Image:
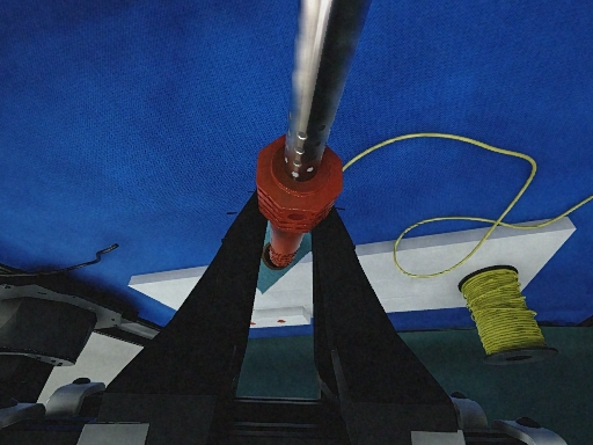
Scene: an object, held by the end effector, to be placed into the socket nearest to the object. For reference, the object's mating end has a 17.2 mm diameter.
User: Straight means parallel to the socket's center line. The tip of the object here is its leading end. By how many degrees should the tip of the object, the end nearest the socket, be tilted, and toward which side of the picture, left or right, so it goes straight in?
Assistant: 2° to the right
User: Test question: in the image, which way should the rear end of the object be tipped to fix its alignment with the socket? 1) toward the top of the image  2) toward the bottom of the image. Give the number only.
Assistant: 2
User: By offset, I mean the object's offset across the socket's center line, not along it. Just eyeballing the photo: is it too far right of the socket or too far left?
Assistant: It's too far right.
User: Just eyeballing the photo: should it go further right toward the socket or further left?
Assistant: It should go further left.
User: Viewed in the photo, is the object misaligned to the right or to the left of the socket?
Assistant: Right
